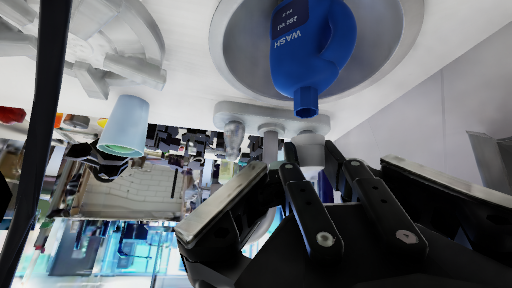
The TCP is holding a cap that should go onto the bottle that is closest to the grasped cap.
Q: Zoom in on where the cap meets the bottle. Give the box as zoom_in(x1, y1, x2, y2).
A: zoom_in(240, 80, 350, 190)
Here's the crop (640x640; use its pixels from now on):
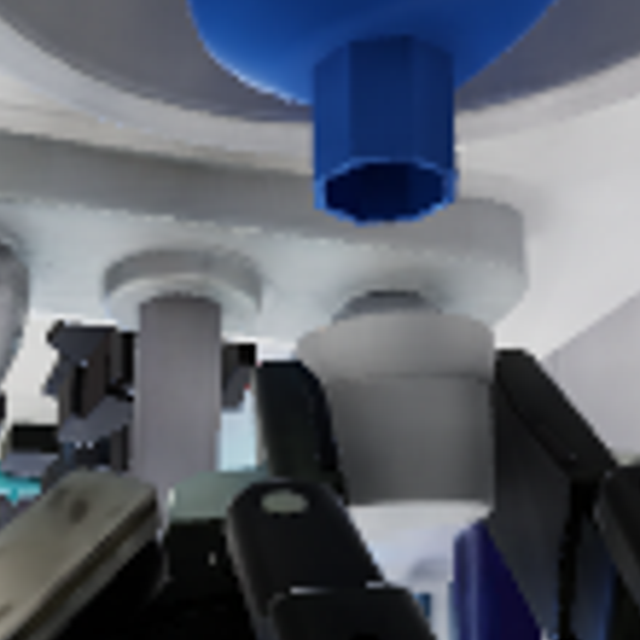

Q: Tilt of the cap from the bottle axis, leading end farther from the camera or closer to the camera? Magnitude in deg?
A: 5° closer

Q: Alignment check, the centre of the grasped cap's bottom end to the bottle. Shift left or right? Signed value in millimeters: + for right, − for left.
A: -0.2

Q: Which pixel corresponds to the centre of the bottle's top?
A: [385, 192]

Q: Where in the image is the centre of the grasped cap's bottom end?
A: [391, 341]

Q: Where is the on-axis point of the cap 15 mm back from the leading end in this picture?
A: [401, 454]

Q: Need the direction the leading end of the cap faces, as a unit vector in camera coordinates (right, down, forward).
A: [-0.02, -0.96, 0.27]

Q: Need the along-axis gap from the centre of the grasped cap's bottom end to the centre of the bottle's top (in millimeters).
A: 21.6

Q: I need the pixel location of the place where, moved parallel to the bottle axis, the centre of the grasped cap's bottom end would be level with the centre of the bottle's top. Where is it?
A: [386, 193]

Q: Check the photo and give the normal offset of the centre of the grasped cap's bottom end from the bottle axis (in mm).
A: 0.3
